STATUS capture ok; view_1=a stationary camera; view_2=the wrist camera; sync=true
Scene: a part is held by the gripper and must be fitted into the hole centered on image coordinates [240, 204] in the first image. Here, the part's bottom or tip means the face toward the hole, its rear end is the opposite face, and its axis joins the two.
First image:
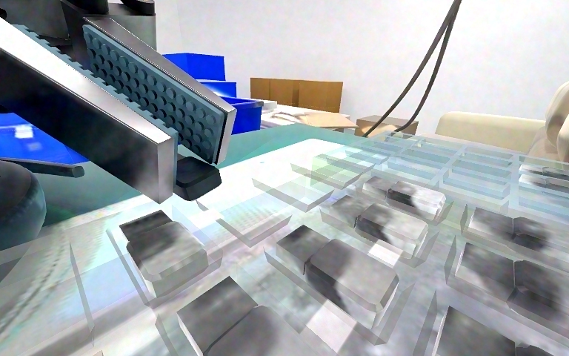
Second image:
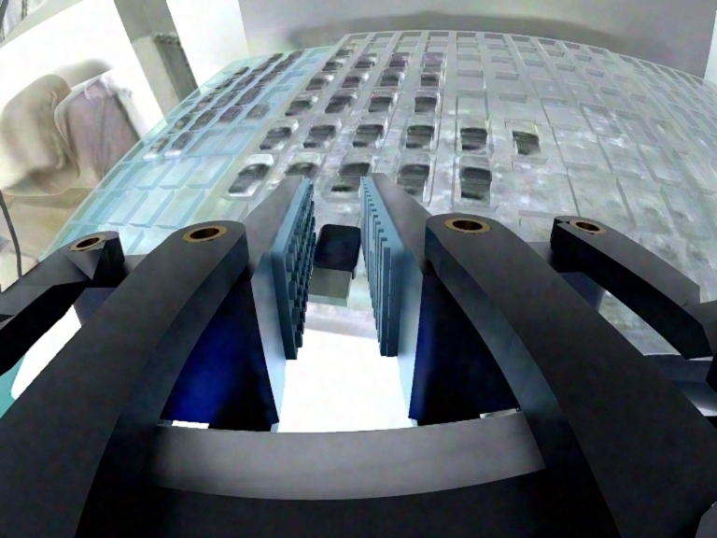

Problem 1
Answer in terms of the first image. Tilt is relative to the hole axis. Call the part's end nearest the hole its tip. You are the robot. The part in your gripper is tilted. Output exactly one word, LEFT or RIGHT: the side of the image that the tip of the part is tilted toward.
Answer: RIGHT

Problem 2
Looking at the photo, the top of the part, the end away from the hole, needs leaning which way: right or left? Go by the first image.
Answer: right

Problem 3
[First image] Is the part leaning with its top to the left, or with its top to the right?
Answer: Top to the left

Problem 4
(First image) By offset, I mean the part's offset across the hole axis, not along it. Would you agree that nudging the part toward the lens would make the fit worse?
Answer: No

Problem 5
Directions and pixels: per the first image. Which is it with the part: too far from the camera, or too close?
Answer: Too far from the camera, 13.3 mm.

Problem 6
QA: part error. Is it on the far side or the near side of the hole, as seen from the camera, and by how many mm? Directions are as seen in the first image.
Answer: Far side, 13.3 mm

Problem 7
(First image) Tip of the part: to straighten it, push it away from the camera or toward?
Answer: Toward

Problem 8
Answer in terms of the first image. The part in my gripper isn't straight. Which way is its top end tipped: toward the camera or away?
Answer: Toward the camera.

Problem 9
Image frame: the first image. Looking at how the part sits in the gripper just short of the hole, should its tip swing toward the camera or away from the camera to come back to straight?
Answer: Its tip should swing 6° toward the camera.

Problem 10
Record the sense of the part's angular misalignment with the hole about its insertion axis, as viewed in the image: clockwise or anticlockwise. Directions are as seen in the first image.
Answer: anticlockwise

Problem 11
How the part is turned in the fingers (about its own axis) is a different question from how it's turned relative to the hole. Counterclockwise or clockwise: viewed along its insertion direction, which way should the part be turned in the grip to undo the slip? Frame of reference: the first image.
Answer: It should be turned counterclockwise in the grip.

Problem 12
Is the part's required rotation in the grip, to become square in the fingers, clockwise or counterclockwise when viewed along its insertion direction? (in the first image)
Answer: Counterclockwise

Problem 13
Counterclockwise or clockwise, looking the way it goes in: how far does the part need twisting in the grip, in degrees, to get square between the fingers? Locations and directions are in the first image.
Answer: counterclockwise, 11 degrees

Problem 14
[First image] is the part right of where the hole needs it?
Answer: no

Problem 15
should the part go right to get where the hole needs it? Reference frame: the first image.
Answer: yes
